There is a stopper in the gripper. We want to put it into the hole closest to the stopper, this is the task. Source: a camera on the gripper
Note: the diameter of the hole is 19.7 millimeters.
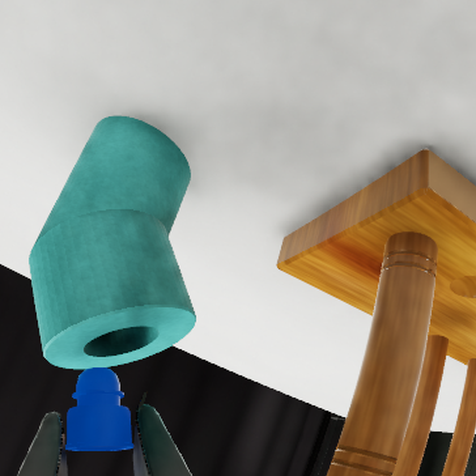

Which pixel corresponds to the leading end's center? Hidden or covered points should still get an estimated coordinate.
(97,370)
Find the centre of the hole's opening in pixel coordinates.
(121,342)
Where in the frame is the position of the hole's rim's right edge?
(159,333)
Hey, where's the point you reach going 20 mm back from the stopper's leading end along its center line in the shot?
(99,448)
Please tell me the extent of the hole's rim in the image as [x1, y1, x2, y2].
[83, 326, 159, 356]
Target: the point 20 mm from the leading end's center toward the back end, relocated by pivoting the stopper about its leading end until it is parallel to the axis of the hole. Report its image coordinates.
(115,446)
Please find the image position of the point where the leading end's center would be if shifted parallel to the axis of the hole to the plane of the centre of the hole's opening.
(93,351)
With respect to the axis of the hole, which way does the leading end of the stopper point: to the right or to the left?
Right
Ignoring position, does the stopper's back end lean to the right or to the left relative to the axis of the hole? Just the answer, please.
Left
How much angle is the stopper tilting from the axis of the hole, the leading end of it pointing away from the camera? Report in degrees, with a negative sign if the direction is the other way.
-1
